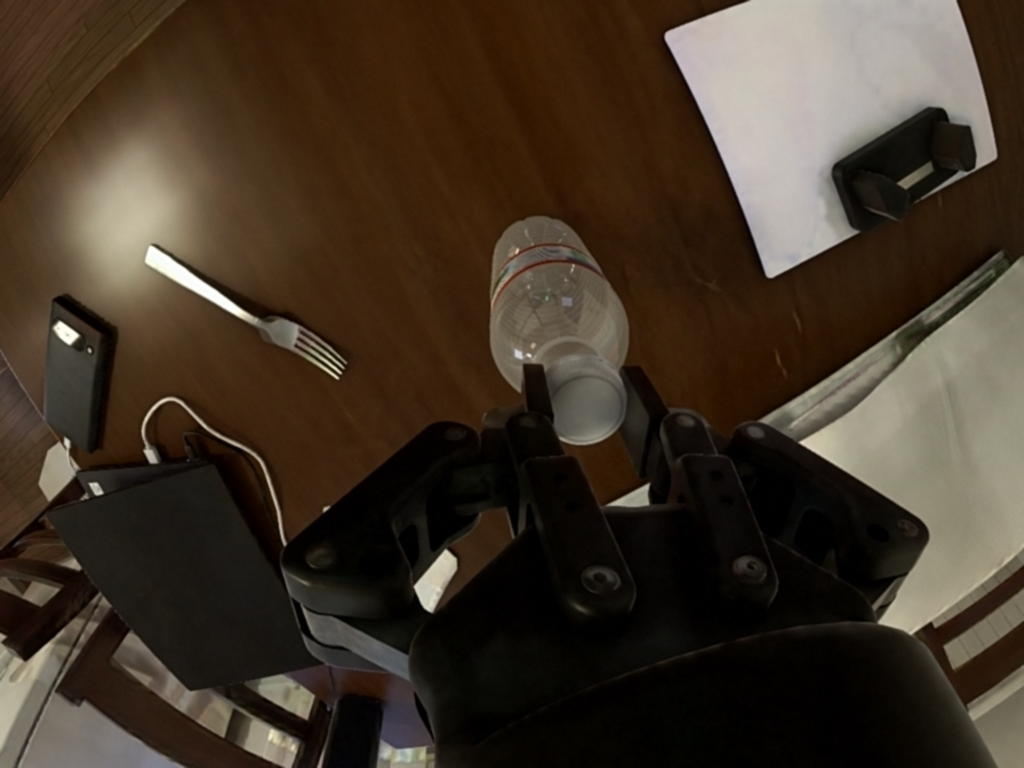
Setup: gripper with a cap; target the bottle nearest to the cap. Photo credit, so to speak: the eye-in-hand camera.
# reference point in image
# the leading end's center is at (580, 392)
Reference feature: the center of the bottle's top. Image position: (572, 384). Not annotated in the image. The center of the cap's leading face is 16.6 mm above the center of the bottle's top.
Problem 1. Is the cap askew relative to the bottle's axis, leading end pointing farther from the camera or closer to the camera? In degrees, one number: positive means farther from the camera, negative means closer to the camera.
+1
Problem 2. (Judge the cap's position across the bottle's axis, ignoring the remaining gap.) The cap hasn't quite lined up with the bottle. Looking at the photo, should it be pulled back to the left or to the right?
It should be pulled back to the left.
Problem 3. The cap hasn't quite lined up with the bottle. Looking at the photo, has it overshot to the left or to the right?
It has overshot to the right.
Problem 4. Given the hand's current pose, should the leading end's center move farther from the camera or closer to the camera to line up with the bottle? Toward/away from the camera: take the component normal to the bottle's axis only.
farther
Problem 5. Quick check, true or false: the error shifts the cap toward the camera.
True
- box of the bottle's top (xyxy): [539, 354, 605, 413]
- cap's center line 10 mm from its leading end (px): (584, 407)
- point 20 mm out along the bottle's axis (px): (579, 413)
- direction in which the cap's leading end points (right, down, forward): [-0.03, -0.45, 0.89]
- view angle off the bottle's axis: 29°
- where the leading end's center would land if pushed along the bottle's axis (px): (574, 370)
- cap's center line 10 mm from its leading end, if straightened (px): (584, 407)
